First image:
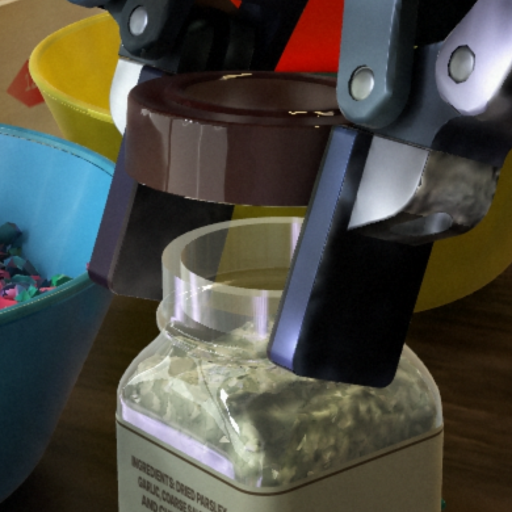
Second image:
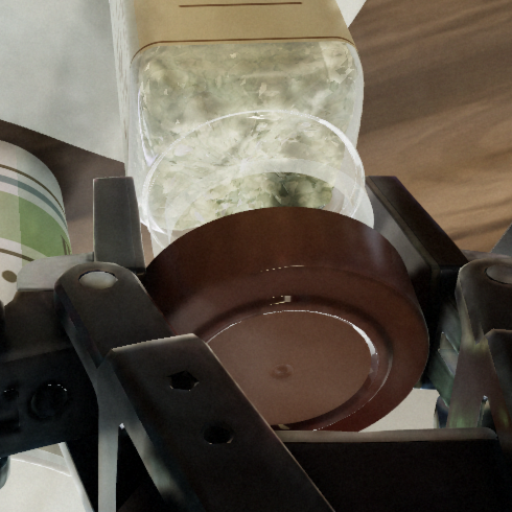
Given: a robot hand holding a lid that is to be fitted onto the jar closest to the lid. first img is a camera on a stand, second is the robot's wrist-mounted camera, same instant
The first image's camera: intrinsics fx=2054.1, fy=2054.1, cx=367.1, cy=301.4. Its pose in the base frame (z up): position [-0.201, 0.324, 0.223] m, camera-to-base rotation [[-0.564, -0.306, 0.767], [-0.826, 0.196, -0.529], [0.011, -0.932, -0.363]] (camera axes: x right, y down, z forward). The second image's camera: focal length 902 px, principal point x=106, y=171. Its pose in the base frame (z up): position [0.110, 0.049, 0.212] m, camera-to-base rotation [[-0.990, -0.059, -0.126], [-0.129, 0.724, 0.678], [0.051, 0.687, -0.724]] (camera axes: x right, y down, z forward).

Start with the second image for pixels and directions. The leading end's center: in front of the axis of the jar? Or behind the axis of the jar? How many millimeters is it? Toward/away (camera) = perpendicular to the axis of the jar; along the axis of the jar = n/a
Behind, 1.1 mm
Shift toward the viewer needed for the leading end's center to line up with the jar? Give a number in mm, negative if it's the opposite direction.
1.1
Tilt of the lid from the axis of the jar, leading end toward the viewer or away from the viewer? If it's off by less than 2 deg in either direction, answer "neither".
Away
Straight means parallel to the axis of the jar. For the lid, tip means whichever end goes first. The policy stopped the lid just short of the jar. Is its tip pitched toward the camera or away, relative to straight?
Its tip is pitched away from the camera.
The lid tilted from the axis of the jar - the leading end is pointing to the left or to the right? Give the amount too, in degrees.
0 deg
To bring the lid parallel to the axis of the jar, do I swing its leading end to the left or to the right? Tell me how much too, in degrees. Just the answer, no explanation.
0 deg
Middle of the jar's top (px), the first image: x=279, y=254
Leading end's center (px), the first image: x=265, y=172
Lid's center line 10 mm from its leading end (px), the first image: x=268, y=110
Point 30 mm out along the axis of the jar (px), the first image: x=278, y=74
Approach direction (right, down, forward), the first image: [-0.01, 0.93, 0.36]
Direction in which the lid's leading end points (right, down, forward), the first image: [-0.05, 0.96, 0.29]
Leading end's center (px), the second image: x=268, y=309
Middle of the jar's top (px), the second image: x=262, y=239
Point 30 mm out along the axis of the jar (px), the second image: x=298, y=390
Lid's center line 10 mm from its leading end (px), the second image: x=278, y=358
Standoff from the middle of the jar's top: 13.9 mm
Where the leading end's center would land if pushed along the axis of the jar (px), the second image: x=253, y=245
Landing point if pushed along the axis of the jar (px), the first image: x=266, y=254
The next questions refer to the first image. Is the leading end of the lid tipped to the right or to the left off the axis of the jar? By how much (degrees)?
Left, 3 deg
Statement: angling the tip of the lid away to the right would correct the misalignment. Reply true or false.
true
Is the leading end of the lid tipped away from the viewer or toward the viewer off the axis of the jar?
Toward
